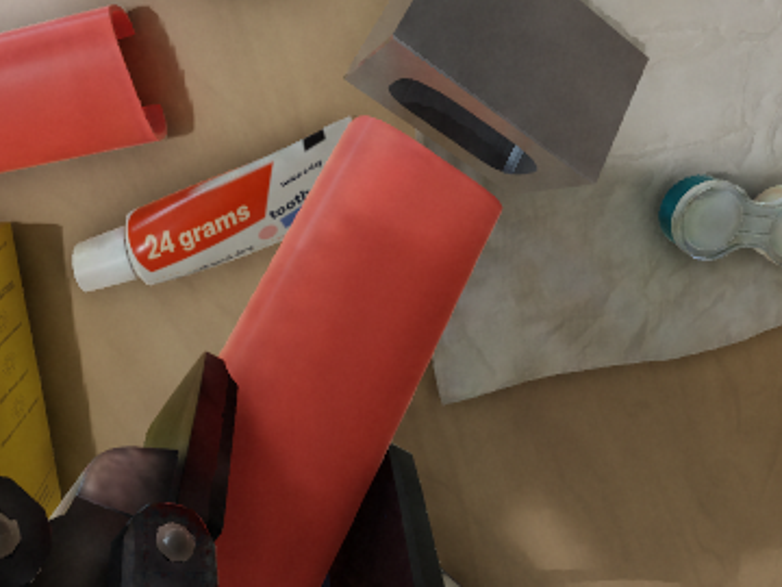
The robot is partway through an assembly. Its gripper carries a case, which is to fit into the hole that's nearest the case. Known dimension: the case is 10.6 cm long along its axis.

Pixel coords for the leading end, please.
(426, 167)
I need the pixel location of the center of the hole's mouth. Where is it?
(463, 129)
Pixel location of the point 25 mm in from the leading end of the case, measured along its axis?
(379, 257)
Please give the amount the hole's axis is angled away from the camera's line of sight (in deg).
67
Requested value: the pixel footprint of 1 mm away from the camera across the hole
1.6
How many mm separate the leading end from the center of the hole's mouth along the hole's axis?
15.3 mm
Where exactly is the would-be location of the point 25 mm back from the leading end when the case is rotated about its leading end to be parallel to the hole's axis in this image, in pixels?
(377, 260)
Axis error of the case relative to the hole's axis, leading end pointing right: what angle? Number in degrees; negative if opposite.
0
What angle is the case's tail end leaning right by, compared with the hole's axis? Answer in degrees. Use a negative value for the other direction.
0
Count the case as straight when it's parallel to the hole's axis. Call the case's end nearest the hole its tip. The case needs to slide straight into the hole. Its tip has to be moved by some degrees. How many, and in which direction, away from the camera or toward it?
7 degrees, toward the camera.
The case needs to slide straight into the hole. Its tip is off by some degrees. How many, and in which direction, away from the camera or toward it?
7 degrees, away from the camera.
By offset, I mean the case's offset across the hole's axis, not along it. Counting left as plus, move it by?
-3.7 mm
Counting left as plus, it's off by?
3.7 mm
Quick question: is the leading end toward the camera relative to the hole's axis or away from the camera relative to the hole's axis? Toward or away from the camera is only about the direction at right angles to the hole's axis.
toward
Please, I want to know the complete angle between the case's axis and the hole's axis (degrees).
7
